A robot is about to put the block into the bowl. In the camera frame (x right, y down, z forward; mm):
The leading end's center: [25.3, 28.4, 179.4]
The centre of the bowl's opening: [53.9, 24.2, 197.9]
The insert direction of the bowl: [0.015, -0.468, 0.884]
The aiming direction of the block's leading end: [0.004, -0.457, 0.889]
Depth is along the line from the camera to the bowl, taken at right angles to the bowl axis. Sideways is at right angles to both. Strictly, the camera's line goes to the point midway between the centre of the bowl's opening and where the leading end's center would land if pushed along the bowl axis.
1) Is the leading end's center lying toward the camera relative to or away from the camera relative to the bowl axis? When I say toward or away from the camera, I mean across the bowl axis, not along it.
toward

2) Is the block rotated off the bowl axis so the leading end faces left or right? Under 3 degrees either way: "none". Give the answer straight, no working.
none

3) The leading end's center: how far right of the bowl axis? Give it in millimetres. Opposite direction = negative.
-25

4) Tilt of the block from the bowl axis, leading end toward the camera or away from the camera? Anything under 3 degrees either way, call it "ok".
ok
